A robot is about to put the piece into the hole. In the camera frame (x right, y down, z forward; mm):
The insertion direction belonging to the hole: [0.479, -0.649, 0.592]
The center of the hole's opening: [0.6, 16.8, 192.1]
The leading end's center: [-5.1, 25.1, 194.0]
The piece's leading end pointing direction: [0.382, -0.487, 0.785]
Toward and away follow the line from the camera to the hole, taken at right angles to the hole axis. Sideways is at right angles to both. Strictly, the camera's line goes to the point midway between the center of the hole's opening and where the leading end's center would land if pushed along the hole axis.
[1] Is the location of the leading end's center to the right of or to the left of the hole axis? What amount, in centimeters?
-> left, 0.02 cm
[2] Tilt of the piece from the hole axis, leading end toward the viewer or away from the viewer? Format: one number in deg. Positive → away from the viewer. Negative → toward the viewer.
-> 16
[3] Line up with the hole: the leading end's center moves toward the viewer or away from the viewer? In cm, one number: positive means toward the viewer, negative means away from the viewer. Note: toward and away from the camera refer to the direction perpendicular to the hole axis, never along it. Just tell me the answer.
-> 0.75
